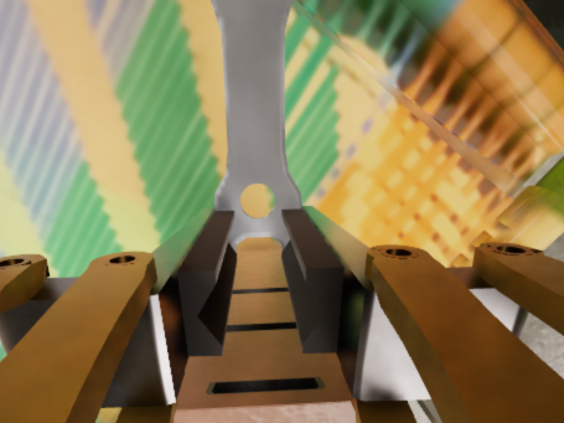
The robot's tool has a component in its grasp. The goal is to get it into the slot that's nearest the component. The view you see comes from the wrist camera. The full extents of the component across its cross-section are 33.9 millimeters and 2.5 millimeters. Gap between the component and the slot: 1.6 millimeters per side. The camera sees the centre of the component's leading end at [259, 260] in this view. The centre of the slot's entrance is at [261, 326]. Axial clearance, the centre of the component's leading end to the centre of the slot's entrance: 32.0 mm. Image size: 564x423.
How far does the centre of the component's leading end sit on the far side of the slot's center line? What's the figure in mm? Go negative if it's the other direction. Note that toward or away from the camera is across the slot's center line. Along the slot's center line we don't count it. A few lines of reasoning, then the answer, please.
Leading end at [259, 260], slot at [261, 326]
Gap along the axis ≈ 32.0 mm
Pushed straight in, it lands at [262, 327]
Its miss has a component of 0.3 px closer to the camera
Scale that way ≈ 1.13 px/mm
Offset = 0.3 / 1.13 = 0.3 mm
So: -0.3
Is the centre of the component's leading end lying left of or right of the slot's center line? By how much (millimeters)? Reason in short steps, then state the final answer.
Leading end at [259, 260], slot at [261, 326]
Gap along the axis ≈ 32.0 mm
Pushed straight in, it lands at [262, 327]
Its miss has a component of 0.7 px right
Scale that way ≈ 2.18 px/mm
Offset = 0.7 / 2.18 = 0.3 mm
So: right, 0.3 mm
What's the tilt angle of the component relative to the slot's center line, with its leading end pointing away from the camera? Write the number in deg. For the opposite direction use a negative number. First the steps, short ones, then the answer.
If it were straight, the component would be seen about 71° from end-on
It's seen about 66° from end-on
Its back end leans 71 - 66 = 5° closer to the camera, so its leading end points farther from the camera
So: 5
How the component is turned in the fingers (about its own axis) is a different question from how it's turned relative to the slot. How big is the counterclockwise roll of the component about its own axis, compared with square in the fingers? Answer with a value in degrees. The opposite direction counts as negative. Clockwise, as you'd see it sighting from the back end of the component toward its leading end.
-1
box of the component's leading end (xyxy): [225, 258, 294, 262]
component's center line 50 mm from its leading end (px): [255, 124]
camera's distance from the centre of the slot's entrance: 15.2 cm
